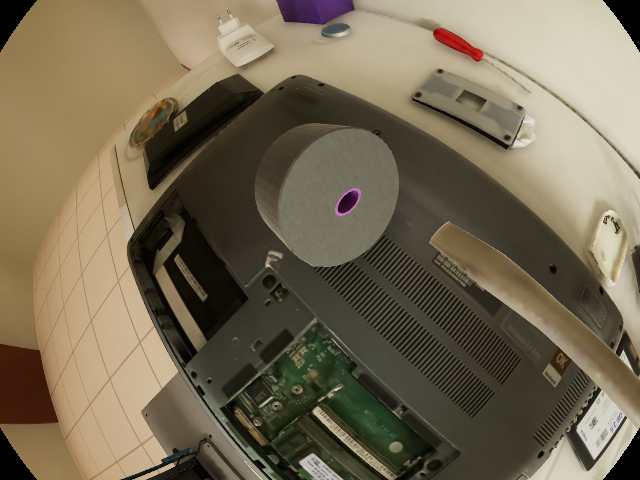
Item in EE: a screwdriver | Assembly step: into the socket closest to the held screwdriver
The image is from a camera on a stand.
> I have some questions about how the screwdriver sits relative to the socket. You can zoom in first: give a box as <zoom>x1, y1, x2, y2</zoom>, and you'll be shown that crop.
<zoom>270, 80, 520, 330</zoom>
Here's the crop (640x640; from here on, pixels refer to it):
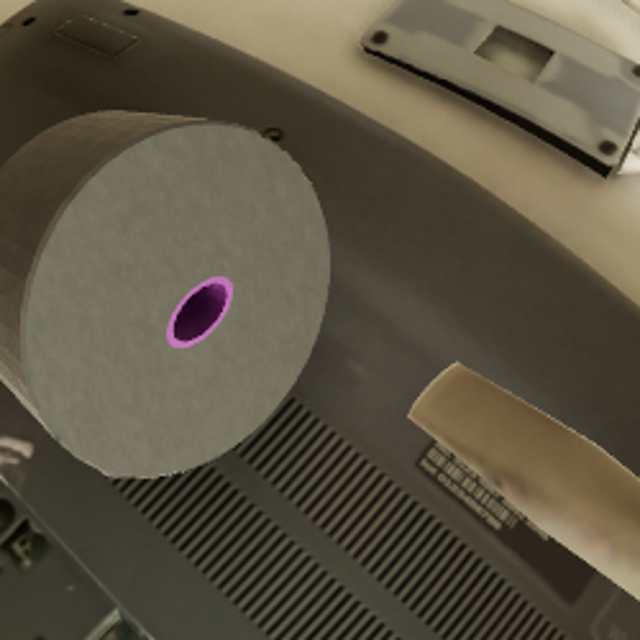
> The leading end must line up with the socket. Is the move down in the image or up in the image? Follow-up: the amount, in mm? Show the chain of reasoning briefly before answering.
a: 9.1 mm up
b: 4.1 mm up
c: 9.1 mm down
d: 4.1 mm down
Leading end at (432, 388), socket at (200, 312)
Gap along the axis ≈ 33.1 mm
Pushed straight in, it lands at (220, 286)
Its miss has a component of 32.2 px up in the image
Scale that way ≈ 7.79 px/mm
Offset = 32.2 / 7.79 = 4.1 mm
Final answer: d
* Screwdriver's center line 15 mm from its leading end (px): (557, 475)
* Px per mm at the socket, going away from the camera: 5.9
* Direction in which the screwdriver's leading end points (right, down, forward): [-0.47, -0.50, 0.73]
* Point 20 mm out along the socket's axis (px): (311, 371)
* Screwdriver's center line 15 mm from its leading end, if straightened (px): (565, 461)
